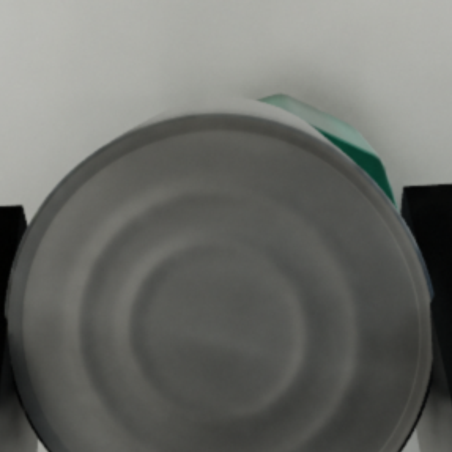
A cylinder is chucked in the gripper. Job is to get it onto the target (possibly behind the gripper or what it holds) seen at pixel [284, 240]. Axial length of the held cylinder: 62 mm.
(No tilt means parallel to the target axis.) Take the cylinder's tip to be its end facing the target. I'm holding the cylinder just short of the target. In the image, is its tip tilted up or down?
Down
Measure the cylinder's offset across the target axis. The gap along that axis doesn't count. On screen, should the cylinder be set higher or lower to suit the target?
lower
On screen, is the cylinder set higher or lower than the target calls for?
higher
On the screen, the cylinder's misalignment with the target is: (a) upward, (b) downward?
(a) upward
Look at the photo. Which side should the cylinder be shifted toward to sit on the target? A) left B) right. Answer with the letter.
B
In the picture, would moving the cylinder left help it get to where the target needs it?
No
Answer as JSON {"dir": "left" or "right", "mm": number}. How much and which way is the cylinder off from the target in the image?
{"dir": "left", "mm": 9.9}
